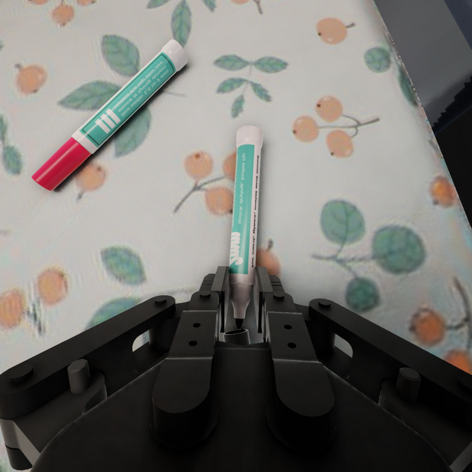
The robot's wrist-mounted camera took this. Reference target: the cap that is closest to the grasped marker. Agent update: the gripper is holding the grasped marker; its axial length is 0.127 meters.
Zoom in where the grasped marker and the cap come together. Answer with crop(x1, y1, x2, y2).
crop(190, 280, 290, 380)
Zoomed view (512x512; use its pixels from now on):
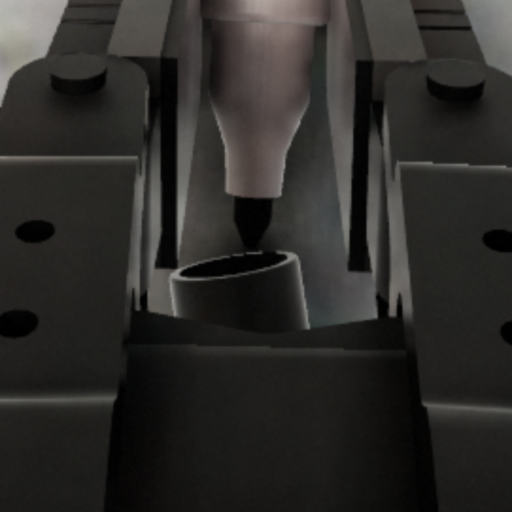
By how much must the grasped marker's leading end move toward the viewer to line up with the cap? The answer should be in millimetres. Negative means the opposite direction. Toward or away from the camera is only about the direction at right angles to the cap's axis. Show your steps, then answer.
Leading end at (250, 246), cap at (233, 265)
Gap along the axis ≈ 1.8 mm
Pushed straight in, it lands at (252, 262)
Its miss has a component of 0.4 px toward the viewer
Scale that way ≈ 1.45 px/mm
Offset = 0.4 / 1.45 = 0.3 mm
Final answer: -0.3
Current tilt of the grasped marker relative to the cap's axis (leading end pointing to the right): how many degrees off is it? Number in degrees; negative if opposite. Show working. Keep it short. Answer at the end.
Leading end at (250, 246)
20 mm back along its center line: (260, 72)
If it were straight, that would be at (225, 73)
The difference has a component of 34.7 px to the right
At about 8.36 px/mm, that's 34.7 / 8.36 = 4.2 mm
Its back end leans asin(4.2 / 20) = 12° that way, so its leading end points to the left
Final answer: -12
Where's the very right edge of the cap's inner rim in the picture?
(288, 256)
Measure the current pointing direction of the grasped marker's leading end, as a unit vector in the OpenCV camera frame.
[-0.06, 0.99, -0.16]
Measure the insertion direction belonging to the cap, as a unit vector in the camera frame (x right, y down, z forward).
[0.15, 0.97, -0.20]
